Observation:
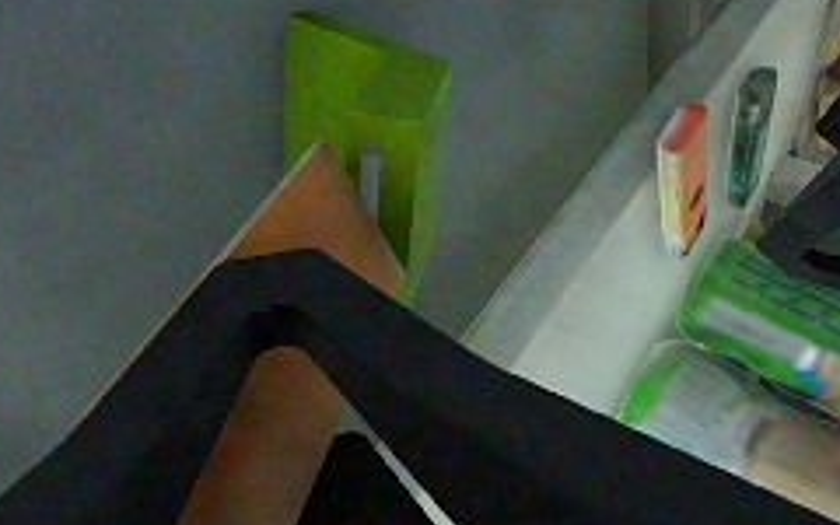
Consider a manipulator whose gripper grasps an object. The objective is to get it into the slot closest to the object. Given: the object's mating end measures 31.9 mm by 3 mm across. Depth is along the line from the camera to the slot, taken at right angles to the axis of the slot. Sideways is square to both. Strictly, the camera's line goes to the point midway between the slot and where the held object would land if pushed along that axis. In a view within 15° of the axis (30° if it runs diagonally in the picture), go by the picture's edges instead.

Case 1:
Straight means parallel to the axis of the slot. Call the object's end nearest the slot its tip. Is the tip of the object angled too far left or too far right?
Too far right
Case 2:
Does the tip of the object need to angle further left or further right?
Further left
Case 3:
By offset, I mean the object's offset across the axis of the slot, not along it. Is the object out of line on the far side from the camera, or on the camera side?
On the camera side, 4.5 mm.
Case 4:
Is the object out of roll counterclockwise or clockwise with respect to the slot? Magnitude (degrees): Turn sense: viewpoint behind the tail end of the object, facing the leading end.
34° counterclockwise
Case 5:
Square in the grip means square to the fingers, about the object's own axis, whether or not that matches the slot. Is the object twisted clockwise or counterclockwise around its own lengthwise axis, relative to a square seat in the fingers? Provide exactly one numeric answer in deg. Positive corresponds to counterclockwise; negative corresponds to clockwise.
+27
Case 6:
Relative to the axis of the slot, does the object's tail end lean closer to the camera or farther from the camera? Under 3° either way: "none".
none
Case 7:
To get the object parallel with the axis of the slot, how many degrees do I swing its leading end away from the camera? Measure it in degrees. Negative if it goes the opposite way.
0
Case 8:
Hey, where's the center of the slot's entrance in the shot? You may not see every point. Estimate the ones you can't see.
[366, 225]
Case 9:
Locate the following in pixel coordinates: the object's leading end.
[361, 209]
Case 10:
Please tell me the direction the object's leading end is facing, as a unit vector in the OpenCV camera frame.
[0.34, -0.39, 0.85]
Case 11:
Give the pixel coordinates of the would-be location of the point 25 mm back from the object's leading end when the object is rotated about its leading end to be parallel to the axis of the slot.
[317, 290]
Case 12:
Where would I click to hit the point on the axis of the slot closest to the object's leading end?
[363, 231]
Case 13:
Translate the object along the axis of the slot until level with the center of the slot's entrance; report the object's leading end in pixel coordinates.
[364, 203]
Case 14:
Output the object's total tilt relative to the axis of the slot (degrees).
2
